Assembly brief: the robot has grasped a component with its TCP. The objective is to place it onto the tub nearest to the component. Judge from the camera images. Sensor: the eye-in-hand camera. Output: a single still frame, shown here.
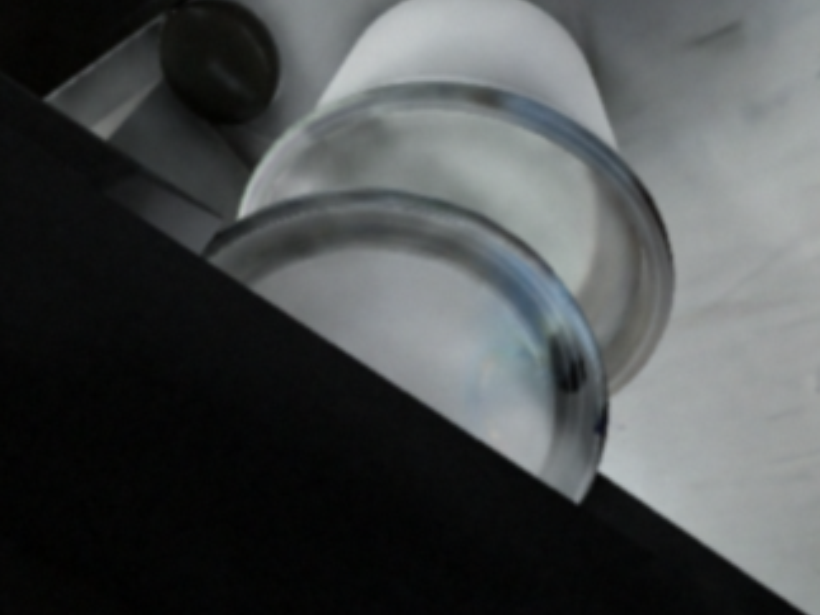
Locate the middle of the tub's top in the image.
[437, 298]
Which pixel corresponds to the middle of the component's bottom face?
[366, 411]
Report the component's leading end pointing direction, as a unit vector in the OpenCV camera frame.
[0.03, -0.40, 0.92]
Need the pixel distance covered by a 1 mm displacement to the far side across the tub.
3.6
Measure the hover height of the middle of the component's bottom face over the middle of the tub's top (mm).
30.1
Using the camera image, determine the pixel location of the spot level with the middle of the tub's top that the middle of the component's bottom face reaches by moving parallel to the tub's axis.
[399, 308]
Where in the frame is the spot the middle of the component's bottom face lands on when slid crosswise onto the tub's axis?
[409, 404]
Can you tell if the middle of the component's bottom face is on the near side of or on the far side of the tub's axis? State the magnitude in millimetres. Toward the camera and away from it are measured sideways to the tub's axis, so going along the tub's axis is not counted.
5.7 mm to the far side
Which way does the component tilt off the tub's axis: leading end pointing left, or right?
Left
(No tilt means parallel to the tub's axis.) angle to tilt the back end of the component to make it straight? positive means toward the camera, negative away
-21.8°
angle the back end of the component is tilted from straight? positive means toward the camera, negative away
+21.8°
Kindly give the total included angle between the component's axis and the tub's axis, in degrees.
23.4
